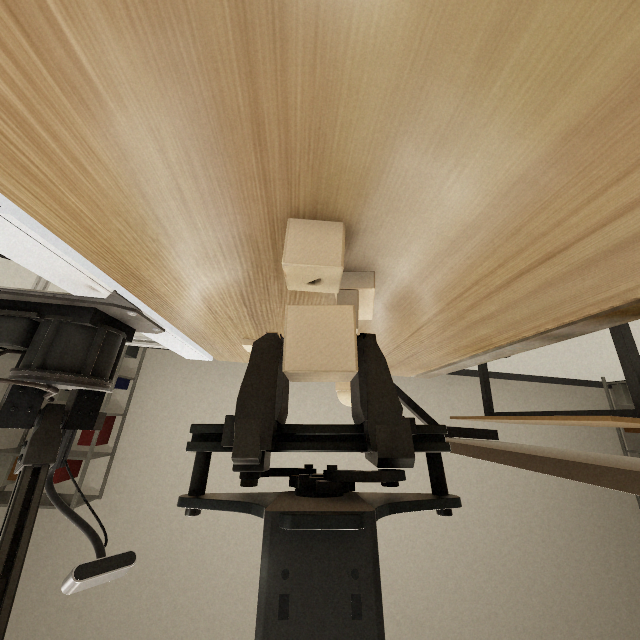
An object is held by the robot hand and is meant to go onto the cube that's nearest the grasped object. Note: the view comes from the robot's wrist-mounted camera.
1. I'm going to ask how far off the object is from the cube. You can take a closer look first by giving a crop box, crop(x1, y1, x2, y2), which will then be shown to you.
crop(220, 210, 410, 400)
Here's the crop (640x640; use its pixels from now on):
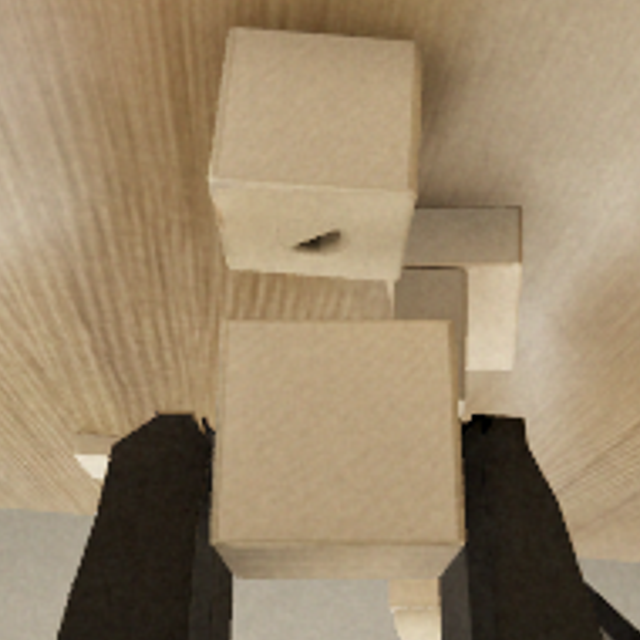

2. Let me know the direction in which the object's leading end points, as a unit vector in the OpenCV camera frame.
[0.00, -0.94, 0.35]

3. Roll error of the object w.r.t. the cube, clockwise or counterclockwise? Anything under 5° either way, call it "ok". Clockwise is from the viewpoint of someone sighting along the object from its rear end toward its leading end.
ok

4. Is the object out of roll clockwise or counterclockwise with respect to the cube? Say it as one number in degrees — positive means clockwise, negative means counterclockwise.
-1

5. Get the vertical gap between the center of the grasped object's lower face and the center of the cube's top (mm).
23.7

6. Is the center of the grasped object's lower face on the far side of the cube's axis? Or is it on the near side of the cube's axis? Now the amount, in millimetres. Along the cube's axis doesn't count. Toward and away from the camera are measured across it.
7.8 mm to the near side

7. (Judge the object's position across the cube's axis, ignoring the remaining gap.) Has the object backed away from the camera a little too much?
No

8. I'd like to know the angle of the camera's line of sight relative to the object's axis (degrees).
69

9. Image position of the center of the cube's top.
(312, 238)

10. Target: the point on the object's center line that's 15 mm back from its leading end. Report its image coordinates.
(339, 459)

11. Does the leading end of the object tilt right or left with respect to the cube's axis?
left

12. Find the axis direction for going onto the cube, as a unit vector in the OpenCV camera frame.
[0.07, -0.94, 0.35]

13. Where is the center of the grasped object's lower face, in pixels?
(338, 359)

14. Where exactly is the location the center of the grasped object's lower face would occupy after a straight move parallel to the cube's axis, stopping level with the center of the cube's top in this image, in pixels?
(349, 217)
